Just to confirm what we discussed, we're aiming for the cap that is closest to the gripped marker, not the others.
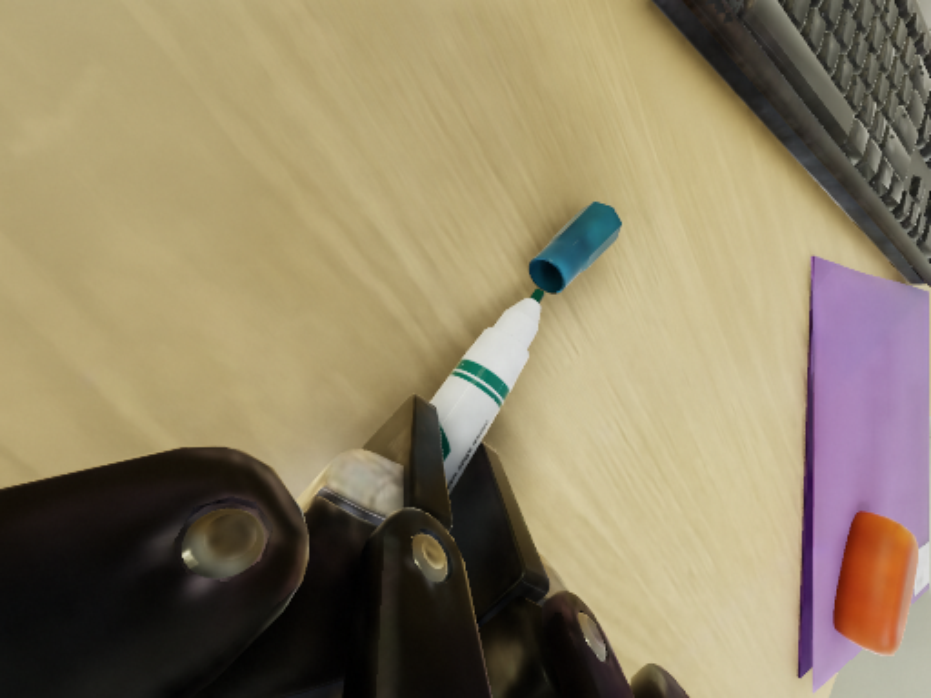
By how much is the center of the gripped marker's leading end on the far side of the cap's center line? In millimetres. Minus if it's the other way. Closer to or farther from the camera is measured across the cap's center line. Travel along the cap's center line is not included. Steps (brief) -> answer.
Leading end at [541, 290], cap at [545, 276]
Gap along the axis ≈ 3.6 mm
Pushed straight in, it lands at [548, 283]
Its miss has a component of 3.2 px farther from the camera
Scale that way ≈ 1.93 px/mm
Offset = 3.2 / 1.93 = 1.7 mm
Answer: 1.7
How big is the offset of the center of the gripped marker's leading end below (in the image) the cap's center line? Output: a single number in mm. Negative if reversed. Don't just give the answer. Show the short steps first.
Leading end at [541, 290], cap at [545, 276]
Gap along the axis ≈ 3.6 mm
Pushed straight in, it lands at [548, 283]
Its miss has a component of 6.8 px down in the image
Scale that way ≈ 2.97 px/mm
Offset = 6.8 / 2.97 = 2.3 mm
Answer: 2.3
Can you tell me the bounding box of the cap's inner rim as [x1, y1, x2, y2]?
[530, 259, 562, 292]
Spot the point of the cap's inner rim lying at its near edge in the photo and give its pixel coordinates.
[555, 266]
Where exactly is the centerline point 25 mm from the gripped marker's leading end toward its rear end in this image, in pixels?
[504, 347]
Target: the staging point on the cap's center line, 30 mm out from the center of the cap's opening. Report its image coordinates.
[486, 335]
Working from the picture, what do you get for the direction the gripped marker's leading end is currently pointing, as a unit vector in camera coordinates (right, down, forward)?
[0.55, -0.77, 0.33]
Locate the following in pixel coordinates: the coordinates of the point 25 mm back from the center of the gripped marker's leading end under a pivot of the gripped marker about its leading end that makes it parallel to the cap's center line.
[493, 338]
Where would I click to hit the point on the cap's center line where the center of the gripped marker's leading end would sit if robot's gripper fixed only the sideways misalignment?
[539, 283]
